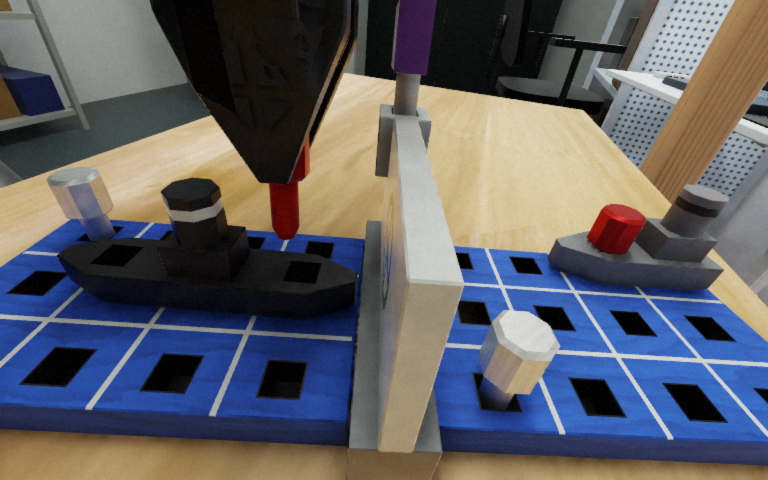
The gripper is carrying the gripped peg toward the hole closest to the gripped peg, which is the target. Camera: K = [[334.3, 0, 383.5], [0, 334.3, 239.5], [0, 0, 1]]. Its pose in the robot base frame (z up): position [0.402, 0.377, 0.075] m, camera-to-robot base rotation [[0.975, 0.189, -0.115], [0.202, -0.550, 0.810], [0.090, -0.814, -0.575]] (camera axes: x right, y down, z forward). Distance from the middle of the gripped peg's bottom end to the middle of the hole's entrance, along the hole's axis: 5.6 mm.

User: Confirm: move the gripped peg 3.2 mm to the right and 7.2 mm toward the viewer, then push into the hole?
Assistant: No. Swing the gripped peg's upper end 8° toward the viewer, pivoting on its leading end. Then make that move, and slide it straight in.
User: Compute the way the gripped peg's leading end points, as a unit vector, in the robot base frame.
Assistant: [0.04, -0.14, -0.99]
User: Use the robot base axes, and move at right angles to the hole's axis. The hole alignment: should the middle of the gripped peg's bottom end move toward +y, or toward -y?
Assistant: -y
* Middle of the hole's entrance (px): (302, 271)
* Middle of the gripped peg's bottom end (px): (286, 236)
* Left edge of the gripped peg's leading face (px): (275, 237)
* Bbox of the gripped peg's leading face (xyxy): [275, 232, 297, 241]
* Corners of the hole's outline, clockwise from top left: (291, 260), (321, 263), (315, 284), (282, 281)
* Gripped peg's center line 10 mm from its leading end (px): (284, 198)
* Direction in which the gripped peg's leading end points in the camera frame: [-0.08, 0.89, 0.45]
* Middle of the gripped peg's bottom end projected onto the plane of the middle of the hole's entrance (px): (288, 254)
